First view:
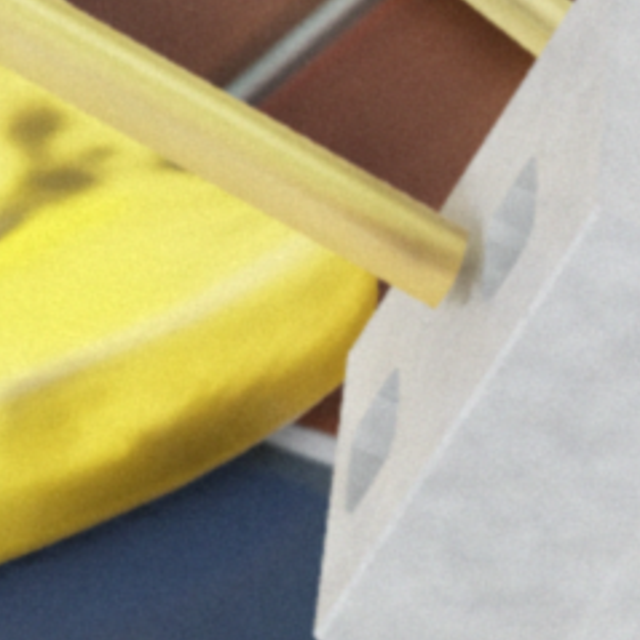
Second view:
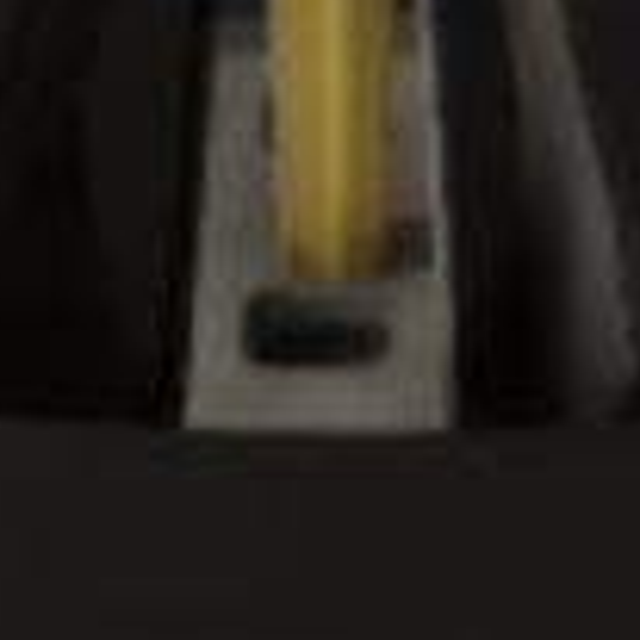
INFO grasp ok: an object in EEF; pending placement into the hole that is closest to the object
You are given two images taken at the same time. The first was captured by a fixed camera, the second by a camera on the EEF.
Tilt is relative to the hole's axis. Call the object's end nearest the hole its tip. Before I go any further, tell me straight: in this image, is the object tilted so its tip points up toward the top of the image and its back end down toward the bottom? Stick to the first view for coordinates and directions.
No
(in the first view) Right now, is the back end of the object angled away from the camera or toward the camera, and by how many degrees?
Away from the camera, 5 degrees
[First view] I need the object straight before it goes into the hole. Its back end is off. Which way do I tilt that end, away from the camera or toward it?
Toward the camera.
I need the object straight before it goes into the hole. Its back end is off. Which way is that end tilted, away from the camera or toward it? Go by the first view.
Away from the camera.
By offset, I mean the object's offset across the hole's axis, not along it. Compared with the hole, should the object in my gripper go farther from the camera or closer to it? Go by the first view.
It should go closer to the camera.
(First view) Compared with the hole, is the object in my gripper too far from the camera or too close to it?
It's too far from the camera.
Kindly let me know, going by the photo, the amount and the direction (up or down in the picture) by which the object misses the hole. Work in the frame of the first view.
Down, 5 mm
